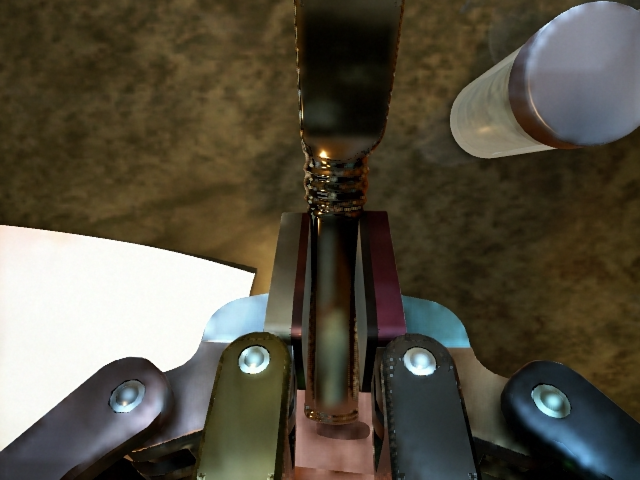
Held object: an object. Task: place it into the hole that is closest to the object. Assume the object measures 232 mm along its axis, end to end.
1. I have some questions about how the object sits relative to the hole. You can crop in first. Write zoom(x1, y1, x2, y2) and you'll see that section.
zoom(210, 180, 510, 480)
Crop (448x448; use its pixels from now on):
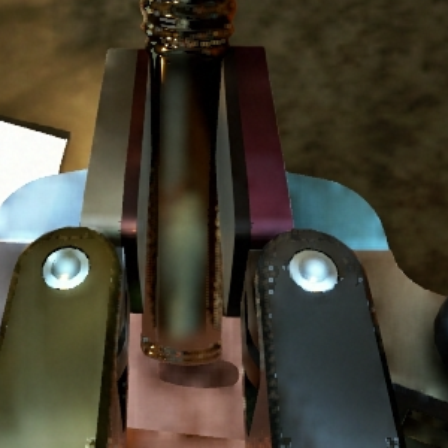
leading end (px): (181, 351)
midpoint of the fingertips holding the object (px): (185, 91)
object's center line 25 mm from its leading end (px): (181, 297)
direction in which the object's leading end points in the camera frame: [0.01, 0.79, 0.61]
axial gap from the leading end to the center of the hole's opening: 10.7 mm
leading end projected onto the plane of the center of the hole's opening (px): (181, 379)

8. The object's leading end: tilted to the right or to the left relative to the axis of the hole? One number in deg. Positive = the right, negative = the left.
-1

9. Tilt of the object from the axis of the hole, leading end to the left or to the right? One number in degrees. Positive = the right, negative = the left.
-1

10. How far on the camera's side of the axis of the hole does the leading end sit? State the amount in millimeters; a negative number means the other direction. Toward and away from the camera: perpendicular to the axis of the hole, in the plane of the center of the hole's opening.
+2.3

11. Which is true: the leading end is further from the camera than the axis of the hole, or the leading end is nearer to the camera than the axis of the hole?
nearer

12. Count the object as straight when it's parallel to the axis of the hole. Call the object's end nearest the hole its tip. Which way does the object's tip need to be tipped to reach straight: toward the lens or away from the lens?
Toward the lens, by 11°.

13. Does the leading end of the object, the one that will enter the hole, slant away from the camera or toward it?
away

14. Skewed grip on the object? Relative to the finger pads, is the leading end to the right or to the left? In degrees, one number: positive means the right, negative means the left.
0
